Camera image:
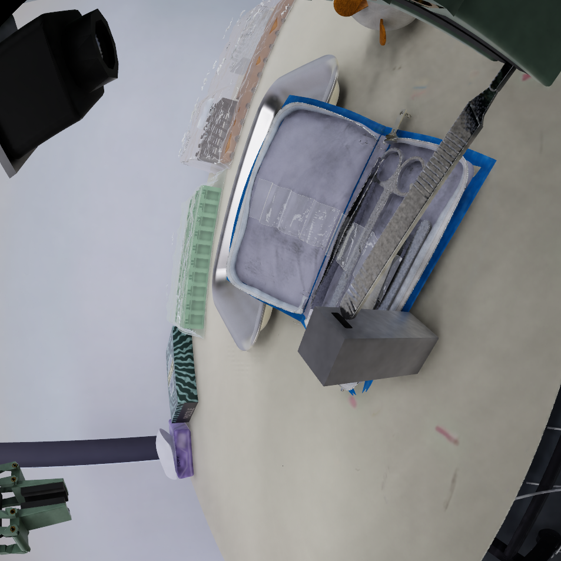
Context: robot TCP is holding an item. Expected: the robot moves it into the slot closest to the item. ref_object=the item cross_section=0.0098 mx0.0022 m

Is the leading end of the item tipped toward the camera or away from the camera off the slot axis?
Away

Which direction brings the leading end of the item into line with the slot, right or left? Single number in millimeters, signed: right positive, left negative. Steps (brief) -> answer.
Leading end at [343, 315], slot at [341, 320]
Gap along the axis ≈ 2.2 mm
Pushed straight in, it lands at [342, 320]
Its miss has a component of 0.3 px right
Scale that way ≈ 2.37 px/mm
Offset = 0.3 / 2.37 = 0.1 mm
So: -0.1
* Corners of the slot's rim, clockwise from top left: [330, 312], [338, 312], [353, 328], [345, 328]
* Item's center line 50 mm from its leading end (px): [404, 219]
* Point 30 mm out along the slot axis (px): [370, 256]
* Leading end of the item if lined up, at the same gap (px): [343, 315]
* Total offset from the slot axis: 0.1 mm
